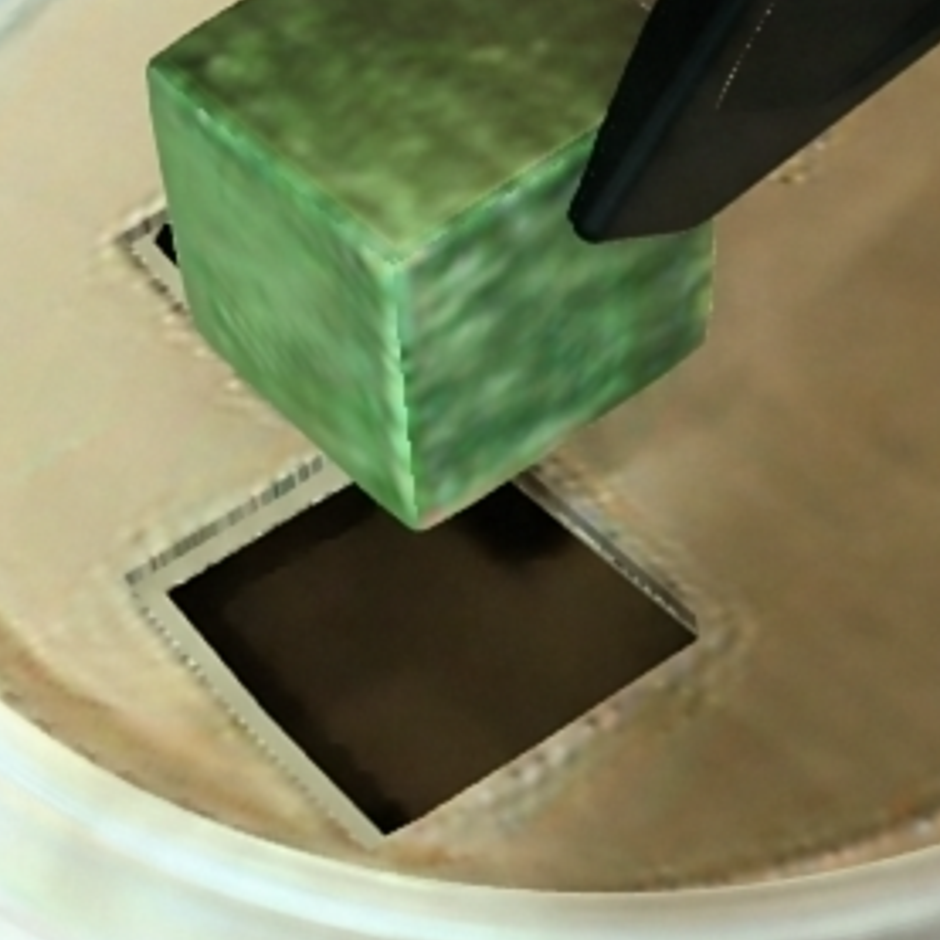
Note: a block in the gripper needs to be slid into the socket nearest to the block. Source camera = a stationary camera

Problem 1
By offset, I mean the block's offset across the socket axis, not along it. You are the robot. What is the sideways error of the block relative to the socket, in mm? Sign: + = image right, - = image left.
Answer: +5.6 mm

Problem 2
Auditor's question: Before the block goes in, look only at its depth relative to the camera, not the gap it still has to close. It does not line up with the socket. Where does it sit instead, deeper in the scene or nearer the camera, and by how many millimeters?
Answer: Deeper in the scene, 8.6 mm

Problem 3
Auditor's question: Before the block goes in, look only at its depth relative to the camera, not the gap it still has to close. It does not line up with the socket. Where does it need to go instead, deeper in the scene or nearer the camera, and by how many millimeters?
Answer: Nearer the camera, 8.6 mm

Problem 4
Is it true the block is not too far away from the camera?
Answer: No
